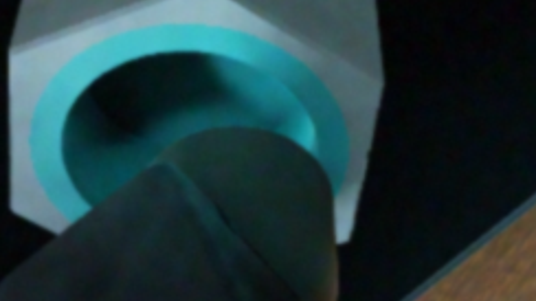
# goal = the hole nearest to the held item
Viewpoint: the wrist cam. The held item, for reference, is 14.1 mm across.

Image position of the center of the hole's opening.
(189, 153)

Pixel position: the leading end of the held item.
(236, 200)

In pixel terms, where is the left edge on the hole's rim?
(60, 146)

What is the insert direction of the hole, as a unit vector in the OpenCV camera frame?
[0.01, -0.64, 0.77]

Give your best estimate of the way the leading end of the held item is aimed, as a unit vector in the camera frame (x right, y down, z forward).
[0.01, -0.57, 0.82]

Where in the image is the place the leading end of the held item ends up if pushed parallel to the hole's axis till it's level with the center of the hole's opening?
(237, 155)

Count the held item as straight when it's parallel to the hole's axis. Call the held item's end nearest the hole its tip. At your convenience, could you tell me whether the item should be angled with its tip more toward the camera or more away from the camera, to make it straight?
Toward

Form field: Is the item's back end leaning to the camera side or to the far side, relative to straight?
The back end leans 5° to the camera side.

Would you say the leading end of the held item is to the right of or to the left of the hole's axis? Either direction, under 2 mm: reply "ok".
right

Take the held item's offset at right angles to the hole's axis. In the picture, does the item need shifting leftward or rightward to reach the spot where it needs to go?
It needs shifting leftward.

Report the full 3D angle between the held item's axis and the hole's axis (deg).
5 deg
